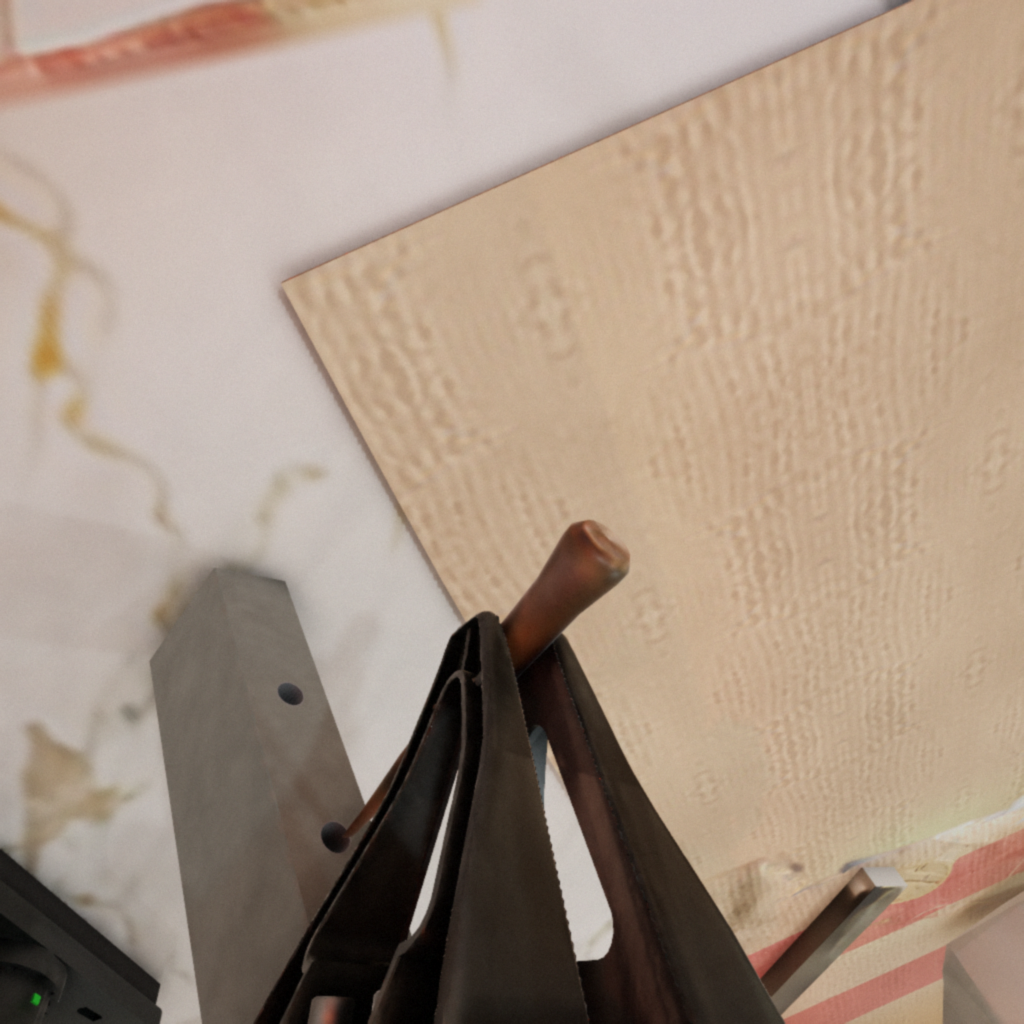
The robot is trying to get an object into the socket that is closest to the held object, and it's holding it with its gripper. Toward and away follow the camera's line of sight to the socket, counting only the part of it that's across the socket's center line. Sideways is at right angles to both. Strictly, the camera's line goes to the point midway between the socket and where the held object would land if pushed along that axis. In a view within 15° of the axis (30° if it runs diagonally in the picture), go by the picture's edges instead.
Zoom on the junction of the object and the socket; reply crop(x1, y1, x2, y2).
crop(310, 760, 430, 880)
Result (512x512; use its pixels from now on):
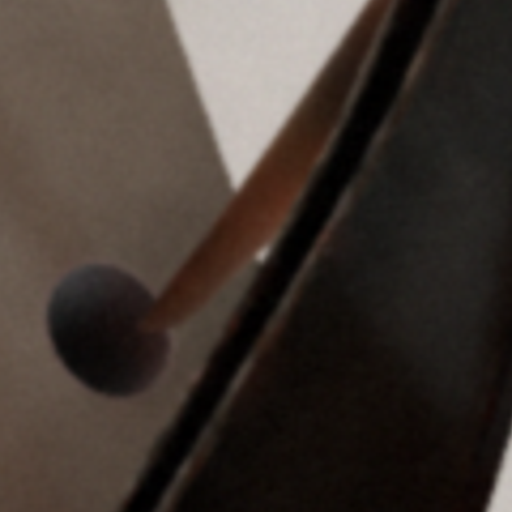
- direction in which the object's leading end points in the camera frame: [-0.56, 0.72, 0.41]
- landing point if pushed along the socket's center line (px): (132, 357)
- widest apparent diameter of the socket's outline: 140 px
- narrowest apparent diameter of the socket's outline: 112 px
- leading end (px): (161, 325)
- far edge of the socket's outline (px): (147, 288)
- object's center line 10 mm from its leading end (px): (236, 241)
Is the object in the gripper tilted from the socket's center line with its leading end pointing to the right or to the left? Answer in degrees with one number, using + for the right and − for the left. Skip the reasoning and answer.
1
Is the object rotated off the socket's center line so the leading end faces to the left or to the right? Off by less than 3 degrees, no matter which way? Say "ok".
ok
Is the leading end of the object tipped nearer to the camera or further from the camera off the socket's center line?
further
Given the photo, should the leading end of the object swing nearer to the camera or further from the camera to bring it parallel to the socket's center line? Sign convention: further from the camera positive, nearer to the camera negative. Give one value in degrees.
-9
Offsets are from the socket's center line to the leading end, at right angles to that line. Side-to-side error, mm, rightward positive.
2 mm
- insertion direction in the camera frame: [-0.62, 0.74, 0.27]
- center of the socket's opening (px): (109, 329)
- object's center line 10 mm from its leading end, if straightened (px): (252, 227)
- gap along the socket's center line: 3 mm
